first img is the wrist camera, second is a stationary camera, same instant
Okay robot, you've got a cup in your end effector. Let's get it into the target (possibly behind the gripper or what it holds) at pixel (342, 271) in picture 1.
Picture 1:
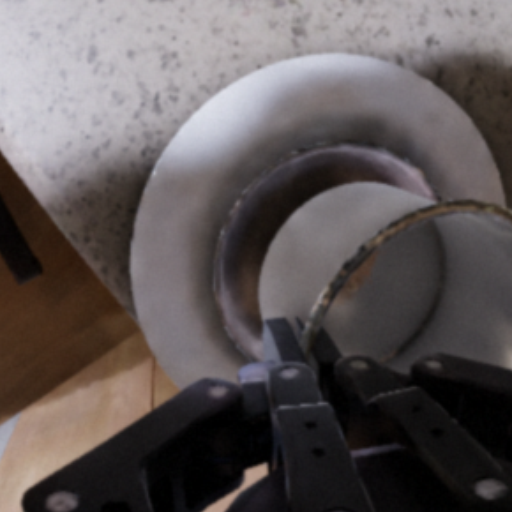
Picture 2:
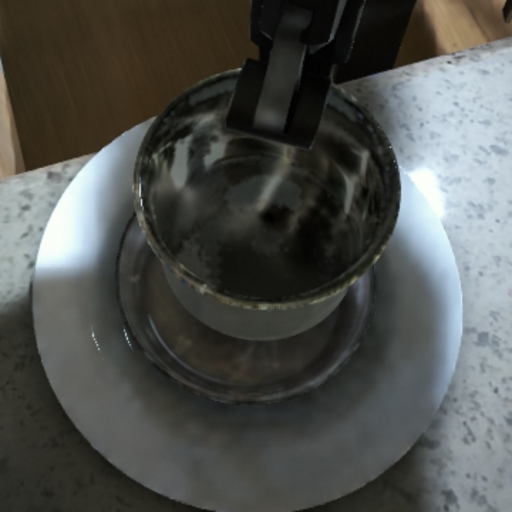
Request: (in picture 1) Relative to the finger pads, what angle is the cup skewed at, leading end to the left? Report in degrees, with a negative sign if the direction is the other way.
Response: 2
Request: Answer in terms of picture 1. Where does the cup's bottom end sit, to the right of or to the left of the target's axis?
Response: Left
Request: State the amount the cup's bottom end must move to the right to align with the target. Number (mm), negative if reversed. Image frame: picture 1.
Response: 4.7
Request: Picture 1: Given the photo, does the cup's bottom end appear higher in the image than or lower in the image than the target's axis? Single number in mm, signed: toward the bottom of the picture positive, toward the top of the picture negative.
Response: -4.4
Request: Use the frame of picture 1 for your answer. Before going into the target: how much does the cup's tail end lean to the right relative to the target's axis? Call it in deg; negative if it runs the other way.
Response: 1
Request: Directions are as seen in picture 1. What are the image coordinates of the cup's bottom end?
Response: (357, 283)
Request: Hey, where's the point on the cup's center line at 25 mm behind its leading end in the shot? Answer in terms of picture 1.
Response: (379, 302)
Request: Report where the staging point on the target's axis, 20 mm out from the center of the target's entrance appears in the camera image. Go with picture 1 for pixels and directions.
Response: (356, 283)
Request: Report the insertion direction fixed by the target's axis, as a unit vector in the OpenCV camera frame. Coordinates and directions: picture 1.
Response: [-0.06, -0.18, 0.98]
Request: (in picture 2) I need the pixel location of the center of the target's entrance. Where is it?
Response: (243, 270)
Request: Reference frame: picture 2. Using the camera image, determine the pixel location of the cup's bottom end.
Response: (256, 244)
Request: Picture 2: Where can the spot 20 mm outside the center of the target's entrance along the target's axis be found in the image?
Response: (244, 258)
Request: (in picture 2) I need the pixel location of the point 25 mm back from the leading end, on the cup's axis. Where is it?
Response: (258, 226)
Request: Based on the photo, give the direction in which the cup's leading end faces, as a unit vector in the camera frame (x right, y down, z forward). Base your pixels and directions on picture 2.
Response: [0.12, 0.41, 0.91]
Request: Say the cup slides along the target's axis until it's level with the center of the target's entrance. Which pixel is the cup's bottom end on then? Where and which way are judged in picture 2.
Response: (254, 265)
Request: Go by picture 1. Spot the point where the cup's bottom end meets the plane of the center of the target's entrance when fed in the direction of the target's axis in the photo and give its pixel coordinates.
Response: (334, 263)
